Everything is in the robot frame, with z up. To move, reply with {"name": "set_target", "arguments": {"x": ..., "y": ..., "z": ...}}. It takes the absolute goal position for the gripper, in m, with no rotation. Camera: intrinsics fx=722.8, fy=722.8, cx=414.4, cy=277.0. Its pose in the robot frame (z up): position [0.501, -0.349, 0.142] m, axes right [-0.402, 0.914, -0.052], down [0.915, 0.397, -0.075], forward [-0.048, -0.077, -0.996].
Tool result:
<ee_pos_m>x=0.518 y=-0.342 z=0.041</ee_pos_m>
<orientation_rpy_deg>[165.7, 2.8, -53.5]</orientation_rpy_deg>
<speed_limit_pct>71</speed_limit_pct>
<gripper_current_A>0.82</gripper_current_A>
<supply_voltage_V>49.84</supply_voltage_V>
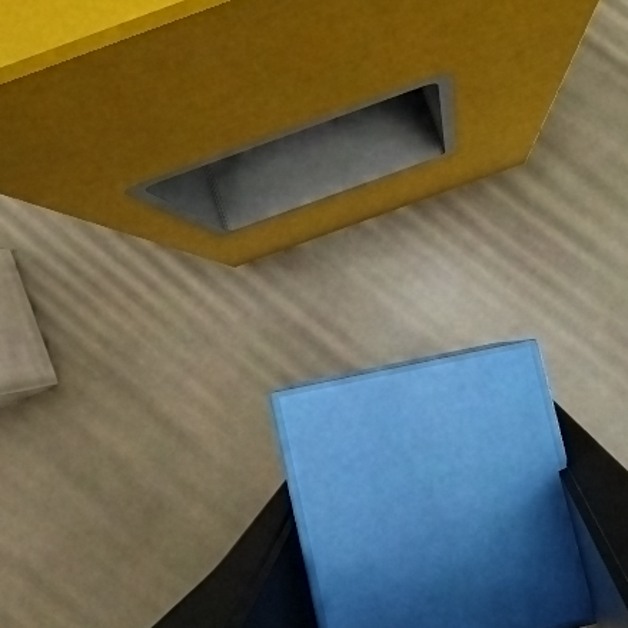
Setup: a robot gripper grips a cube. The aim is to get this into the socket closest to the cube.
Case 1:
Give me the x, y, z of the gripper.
x=0.518 y=-0.342 z=0.041
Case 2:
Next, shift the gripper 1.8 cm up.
{"name": "set_target", "arguments": {"x": 0.518, "y": -0.342, "z": 0.059}}
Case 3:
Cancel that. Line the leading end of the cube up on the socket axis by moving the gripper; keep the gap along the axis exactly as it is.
{"name": "set_target", "arguments": {"x": 0.520, "y": -0.344, "z": 0.037}}
